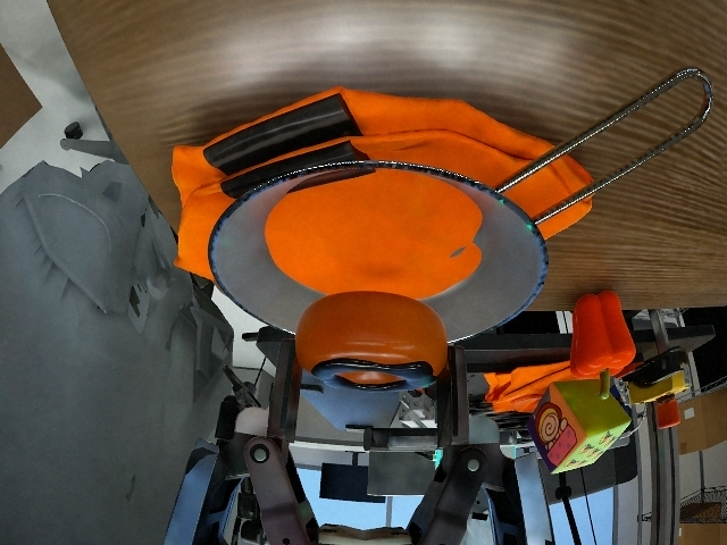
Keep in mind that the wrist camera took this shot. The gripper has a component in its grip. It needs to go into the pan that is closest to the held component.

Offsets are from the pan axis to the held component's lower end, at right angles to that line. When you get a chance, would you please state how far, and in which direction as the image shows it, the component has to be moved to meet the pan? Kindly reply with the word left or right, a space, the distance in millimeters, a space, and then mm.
right 1 mm

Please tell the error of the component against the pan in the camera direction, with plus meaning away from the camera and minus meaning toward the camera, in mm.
+7 mm
